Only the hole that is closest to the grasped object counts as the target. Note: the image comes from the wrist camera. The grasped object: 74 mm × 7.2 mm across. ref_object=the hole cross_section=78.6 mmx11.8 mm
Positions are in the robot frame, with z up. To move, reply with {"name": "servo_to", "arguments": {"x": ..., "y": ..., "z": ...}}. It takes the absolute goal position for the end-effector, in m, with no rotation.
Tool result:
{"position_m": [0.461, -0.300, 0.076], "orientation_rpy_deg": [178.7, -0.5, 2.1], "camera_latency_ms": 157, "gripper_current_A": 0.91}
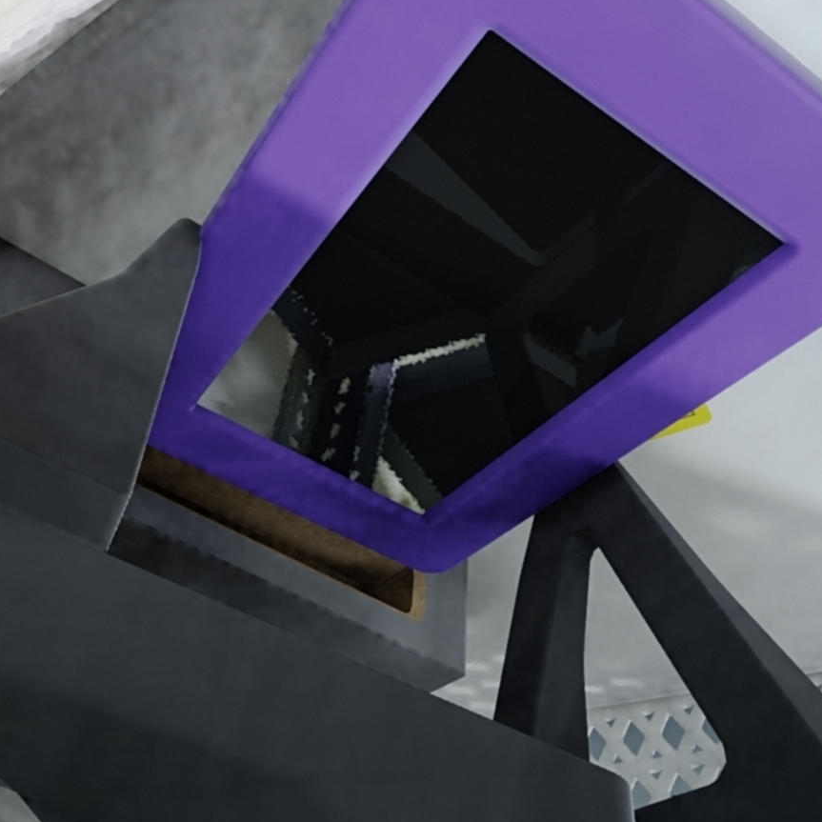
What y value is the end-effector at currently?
-0.300
